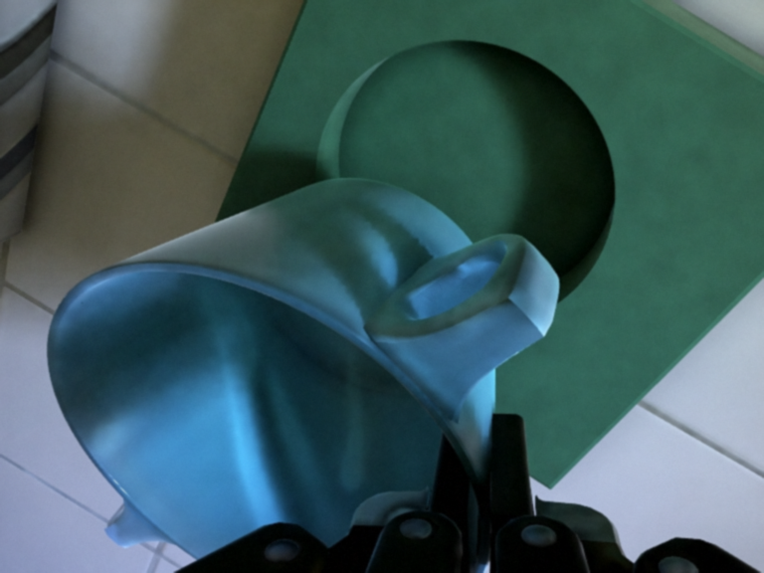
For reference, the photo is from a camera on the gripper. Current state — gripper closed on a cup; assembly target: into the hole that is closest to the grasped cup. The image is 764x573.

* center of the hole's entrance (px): (455, 197)
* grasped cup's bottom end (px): (375, 286)
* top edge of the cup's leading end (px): (367, 174)
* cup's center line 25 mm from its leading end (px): (336, 344)
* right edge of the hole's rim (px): (613, 215)
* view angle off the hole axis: 24°
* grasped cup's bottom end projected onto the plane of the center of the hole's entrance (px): (387, 270)
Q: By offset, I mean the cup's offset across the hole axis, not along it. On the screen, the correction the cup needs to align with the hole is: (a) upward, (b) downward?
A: (a) upward
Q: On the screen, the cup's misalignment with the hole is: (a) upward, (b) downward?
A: (b) downward
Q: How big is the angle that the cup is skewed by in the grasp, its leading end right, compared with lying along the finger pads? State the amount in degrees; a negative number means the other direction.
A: +14
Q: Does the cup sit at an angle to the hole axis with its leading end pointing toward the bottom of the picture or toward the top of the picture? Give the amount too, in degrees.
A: 8° up
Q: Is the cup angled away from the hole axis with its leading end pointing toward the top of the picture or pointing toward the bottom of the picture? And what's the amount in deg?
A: 8° up
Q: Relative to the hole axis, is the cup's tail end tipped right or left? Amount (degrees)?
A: 4° left
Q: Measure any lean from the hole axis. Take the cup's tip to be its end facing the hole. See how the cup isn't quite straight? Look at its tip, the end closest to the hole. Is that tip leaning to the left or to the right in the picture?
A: Right
